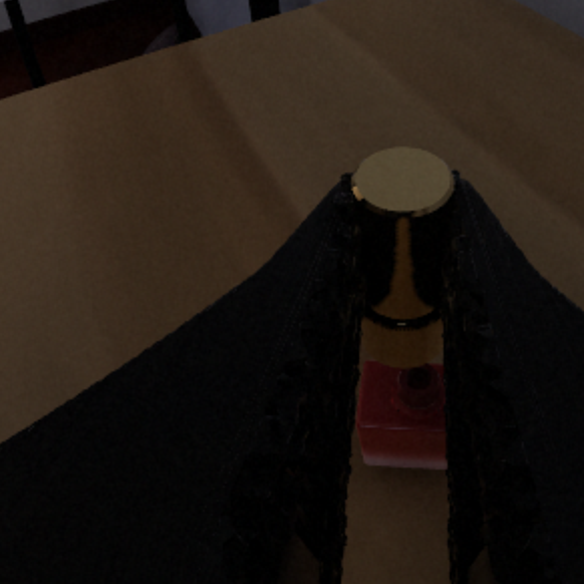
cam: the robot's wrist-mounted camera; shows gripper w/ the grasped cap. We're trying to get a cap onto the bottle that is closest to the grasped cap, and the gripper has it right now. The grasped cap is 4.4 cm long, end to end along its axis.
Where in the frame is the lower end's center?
[404, 331]
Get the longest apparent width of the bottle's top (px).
41
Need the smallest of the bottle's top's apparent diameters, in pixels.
34
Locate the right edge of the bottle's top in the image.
[439, 378]
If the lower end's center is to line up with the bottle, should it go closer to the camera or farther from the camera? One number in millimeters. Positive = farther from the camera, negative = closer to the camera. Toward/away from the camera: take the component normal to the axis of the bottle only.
5.5
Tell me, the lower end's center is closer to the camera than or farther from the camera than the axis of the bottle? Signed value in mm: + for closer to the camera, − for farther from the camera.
5.5
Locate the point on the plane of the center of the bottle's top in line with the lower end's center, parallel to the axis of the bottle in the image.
[404, 397]
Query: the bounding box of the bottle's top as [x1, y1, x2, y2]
[398, 361, 439, 396]
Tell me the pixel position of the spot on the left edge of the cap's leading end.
[360, 330]
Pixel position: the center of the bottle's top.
[418, 378]
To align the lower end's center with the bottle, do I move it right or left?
right
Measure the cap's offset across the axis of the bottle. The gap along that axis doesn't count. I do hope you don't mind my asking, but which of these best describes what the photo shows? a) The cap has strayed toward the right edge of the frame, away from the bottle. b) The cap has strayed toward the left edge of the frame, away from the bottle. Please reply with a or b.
b
